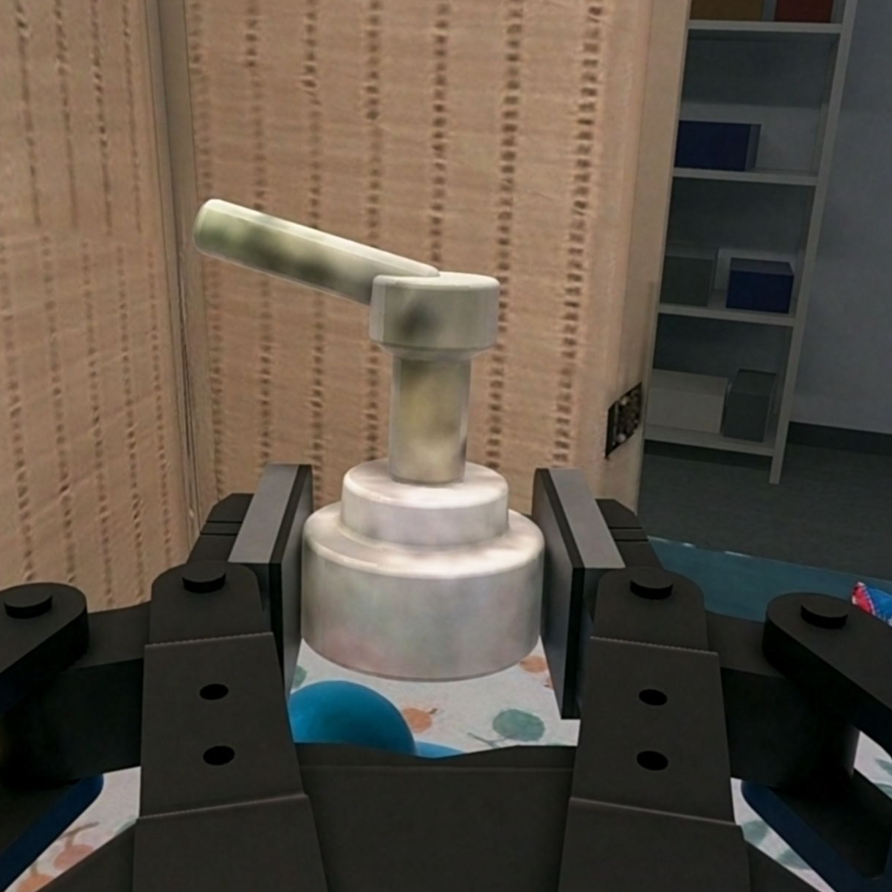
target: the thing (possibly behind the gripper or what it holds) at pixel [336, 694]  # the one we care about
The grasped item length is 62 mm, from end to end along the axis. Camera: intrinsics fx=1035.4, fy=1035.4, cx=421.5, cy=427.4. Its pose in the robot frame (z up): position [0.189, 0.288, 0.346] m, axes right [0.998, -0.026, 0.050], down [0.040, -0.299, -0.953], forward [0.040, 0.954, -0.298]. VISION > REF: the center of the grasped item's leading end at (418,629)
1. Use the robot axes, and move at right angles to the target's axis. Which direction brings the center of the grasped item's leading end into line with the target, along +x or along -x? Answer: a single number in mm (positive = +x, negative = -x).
-12.8
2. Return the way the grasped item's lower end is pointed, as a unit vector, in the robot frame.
[0.00, -0.07, -1.00]
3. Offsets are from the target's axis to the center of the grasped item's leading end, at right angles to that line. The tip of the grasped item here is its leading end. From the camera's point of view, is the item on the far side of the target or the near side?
The near side
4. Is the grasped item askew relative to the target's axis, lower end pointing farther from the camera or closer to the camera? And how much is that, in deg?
Closer, 4°
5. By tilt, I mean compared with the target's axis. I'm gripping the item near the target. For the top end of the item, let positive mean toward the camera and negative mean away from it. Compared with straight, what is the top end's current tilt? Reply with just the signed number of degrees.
-4
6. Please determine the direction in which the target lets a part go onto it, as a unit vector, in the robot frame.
[0.00, 0.00, -1.00]
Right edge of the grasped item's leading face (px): (538,633)
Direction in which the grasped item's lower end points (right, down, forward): [-0.05, 0.97, 0.23]
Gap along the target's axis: 22.7 mm
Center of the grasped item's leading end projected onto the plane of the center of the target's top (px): (411,758)
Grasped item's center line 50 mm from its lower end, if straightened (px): (436,302)
